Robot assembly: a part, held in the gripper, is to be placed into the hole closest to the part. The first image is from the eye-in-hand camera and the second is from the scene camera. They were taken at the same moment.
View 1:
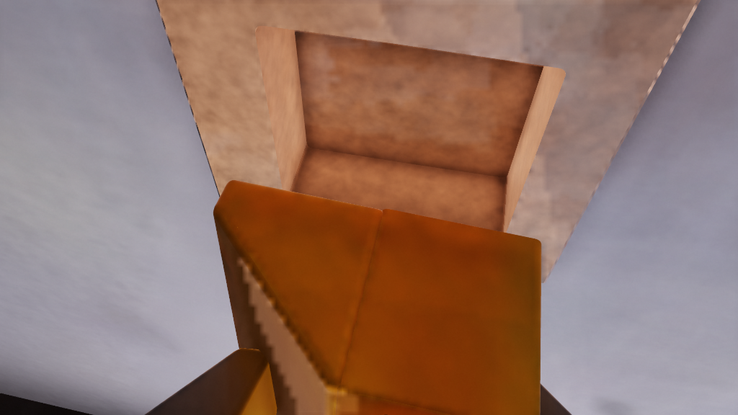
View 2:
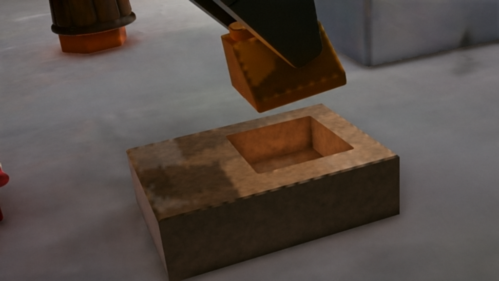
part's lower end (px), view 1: (370, 295)
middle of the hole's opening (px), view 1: (397, 152)
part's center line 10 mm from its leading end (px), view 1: (351, 371)
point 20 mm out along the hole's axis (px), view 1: (369, 276)
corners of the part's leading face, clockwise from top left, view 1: (228, 174), (544, 238), (474, 384), (252, 334)
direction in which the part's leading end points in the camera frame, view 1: [0.20, -0.72, 0.67]
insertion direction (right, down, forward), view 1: [0.19, -0.79, 0.58]
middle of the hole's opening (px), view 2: (286, 142)
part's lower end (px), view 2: (286, 85)
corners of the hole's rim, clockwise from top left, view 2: (224, 136), (310, 115), (355, 148), (257, 174)
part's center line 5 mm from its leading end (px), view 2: (284, 71)
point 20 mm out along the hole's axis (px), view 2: (282, 90)
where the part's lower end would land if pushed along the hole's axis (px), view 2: (291, 140)
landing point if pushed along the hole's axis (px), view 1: (399, 162)

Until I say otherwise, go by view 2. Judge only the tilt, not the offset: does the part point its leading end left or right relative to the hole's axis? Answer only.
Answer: right

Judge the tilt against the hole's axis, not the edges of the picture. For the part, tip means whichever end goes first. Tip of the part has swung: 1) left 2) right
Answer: 2

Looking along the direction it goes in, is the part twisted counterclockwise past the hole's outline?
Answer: No.

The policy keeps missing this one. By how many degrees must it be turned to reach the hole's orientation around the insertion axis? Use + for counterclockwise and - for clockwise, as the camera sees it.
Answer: 2°

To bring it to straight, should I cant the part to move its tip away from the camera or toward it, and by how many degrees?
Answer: Tip toward the camera, 3°

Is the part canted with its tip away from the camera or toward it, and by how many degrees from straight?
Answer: Tip away from the camera, 3°

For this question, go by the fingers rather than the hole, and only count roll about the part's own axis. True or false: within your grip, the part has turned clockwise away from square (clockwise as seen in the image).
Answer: True

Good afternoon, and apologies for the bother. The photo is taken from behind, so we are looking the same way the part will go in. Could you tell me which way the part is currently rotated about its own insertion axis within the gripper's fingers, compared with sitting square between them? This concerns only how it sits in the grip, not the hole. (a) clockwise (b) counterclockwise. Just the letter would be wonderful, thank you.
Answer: a

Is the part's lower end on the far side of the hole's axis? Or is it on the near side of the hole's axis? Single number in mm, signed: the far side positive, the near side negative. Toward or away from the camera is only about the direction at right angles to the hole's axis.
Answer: 1

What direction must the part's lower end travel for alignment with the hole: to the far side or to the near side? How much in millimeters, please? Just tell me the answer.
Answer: 1 mm to the near side

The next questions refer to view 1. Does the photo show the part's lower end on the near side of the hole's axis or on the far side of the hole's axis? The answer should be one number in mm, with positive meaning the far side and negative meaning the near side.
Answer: 2

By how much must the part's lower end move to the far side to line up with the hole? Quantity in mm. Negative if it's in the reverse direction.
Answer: -2
